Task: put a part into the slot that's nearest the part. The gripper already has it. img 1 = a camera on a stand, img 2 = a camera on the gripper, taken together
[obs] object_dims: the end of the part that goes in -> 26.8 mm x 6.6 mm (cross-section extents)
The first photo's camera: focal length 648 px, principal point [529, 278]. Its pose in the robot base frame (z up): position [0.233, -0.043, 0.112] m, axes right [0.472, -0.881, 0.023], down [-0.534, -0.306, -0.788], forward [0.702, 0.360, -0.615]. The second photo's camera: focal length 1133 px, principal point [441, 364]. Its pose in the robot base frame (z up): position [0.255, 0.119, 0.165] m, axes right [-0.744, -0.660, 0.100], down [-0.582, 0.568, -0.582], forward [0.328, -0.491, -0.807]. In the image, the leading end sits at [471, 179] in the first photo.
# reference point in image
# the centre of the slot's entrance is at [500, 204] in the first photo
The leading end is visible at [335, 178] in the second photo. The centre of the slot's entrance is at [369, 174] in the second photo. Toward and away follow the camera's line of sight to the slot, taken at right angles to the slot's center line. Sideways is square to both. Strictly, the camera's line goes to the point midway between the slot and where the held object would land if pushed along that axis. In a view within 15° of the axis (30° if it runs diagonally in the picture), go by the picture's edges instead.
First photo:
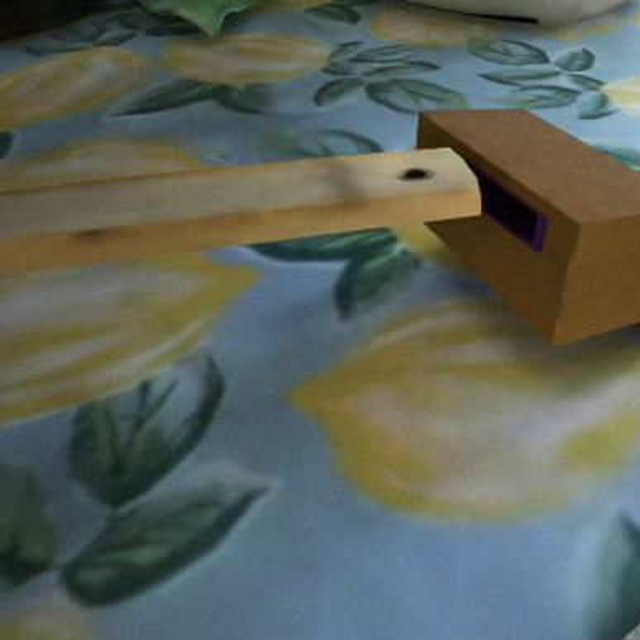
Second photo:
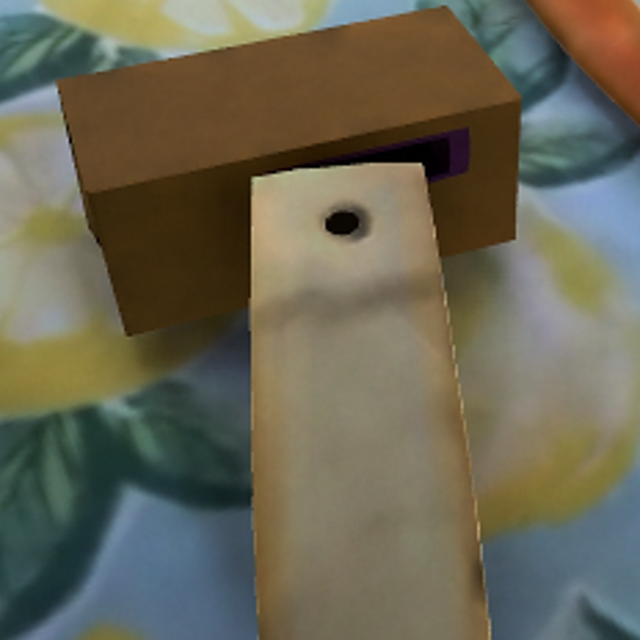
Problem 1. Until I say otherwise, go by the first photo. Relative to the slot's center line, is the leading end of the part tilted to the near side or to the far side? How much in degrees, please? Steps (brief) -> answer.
If it were straight, the part would be seen about 60° from end-on
It's seen about 75° from end-on
Its tail end leans 75 - 60 = 15° to the far side, so its leading end points to the near side
=> near side, 15°

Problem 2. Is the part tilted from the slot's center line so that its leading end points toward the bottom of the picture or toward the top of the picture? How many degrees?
0°

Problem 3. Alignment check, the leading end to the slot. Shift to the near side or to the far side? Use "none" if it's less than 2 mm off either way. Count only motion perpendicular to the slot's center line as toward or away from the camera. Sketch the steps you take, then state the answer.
The first photo: leading end at [471, 179], slot at [500, 204]
The second photo: leading end at [335, 178], slot at [369, 174]
Let g be the gap along the axis, d the offset away from the first photo's camera, and s the offset downward in the first photo
s ≈ -6.3 mm
In the first photo it looks 5.8 mm out along the axis: 0.84 g + 0.54 d + 0.01 s = 5.8
In the second photo it looks -4.9 mm across the axis (right is positive): -1.0 d + 0.08 s = -4.9
Solving: g = 4.2 mm, d = 4.4 mm
=> near side

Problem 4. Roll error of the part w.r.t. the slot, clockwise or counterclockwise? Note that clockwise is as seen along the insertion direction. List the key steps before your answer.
Across its leading end, its midline runs from [470, 165] to [471, 192]
Matched to the slot, that would run from [471, 165] to [471, 192]
So it's rolled about 2° counterclockwise
=> counterclockwise
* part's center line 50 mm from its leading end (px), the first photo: [230, 204]
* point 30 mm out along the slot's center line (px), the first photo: [374, 220]
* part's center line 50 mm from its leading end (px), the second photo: [360, 445]
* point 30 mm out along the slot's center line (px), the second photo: [436, 287]
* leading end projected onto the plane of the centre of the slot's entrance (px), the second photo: [327, 163]
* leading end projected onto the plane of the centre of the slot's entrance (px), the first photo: [486, 177]
